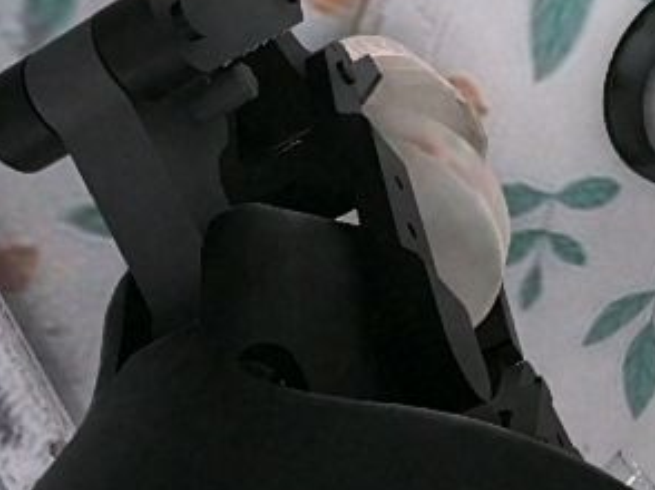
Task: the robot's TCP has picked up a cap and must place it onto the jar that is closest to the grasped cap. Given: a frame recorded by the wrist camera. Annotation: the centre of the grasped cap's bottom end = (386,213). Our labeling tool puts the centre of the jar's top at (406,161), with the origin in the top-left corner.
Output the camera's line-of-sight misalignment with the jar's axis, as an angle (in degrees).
31°

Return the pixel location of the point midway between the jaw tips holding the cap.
(396,175)

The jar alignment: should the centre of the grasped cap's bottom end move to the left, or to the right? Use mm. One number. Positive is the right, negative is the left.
15.6

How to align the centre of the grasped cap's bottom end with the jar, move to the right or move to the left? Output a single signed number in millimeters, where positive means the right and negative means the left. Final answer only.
15.6

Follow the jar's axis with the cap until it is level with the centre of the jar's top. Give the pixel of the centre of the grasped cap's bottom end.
(351,157)

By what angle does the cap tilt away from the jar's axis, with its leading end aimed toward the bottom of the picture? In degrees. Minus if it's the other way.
-6

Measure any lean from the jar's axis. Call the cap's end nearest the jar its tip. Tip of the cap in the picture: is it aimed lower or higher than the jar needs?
higher

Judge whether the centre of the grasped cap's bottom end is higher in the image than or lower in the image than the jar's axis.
Higher

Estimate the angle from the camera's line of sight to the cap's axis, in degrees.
37°

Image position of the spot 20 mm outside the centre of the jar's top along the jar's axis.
(432,194)

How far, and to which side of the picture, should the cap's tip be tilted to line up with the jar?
32° to the left
